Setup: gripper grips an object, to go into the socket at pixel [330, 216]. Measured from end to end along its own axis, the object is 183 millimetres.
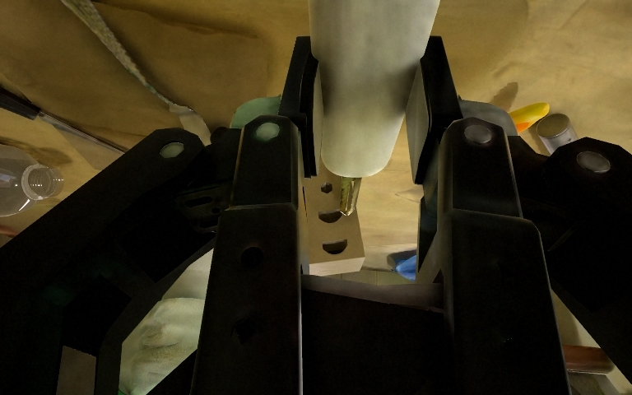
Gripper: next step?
Shift the object 10 mm to the left. Then guide it straight in.
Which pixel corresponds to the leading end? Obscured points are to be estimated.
(347, 215)
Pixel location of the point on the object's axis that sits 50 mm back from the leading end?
(351, 179)
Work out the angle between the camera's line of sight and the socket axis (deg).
19.8°
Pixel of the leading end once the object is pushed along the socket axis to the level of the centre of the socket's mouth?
(347, 215)
